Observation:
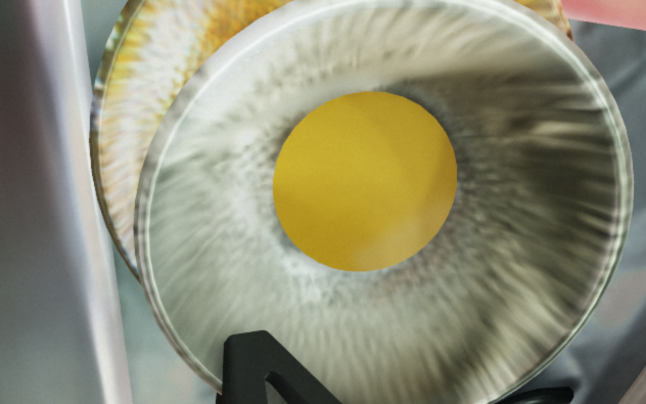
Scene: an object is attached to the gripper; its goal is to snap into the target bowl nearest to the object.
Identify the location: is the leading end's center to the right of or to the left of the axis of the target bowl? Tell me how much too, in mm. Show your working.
Leading end at (354, 203), target bowl at (351, 192)
Gap along the axis ≈ 4.8 mm
Pushed straight in, it lands at (351, 198)
Its miss has a component of 0.8 px right
Scale that way ≈ 2.68 px/mm
Offset = 0.8 / 2.68 = 0.3 mm
Final answer: 0.3 mm right
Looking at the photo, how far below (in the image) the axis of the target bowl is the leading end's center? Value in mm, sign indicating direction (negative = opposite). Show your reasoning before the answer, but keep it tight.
Leading end at (354, 203), target bowl at (351, 192)
Gap along the axis ≈ 4.8 mm
Pushed straight in, it lands at (351, 198)
Its miss has a component of 6.2 px toward the bottom of the picture
Scale that way ≈ 2.58 px/mm
Offset = 6.2 / 2.58 = 2.4 mm
Final answer: 2.4
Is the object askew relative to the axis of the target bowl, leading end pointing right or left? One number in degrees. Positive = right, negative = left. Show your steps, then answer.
Leading end at (354, 203)
30 mm back along its center line: (368, 236)
If it were straight, that would be at (379, 243)
The difference has a component of 11.2 px left
At about 3.42 px/mm, that's 11.2 / 3.42 = 3.3 mm
Its rear end leans asin(3.3 / 30) = 6° that way, so its leading end points right
Final answer: 6
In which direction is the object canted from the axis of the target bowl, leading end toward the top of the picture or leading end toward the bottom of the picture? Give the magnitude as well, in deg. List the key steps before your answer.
Leading end at (354, 203)
30 mm back along its center line: (368, 236)
If it were straight, that would be at (379, 243)
The difference has a component of 6.8 px toward the top of the picture
At about 3.12 px/mm, that's 6.8 / 3.12 = 2.2 mm
Its rear end leans asin(2.2 / 30) = 4° that way, so its leading end points toward the bottom of the picture
Final answer: 4 deg down
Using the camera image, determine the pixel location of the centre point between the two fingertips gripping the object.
(243, 340)
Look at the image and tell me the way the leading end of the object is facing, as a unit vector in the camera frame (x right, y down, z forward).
[-0.03, -0.42, 0.91]
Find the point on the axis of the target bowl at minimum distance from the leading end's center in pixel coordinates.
(354, 197)
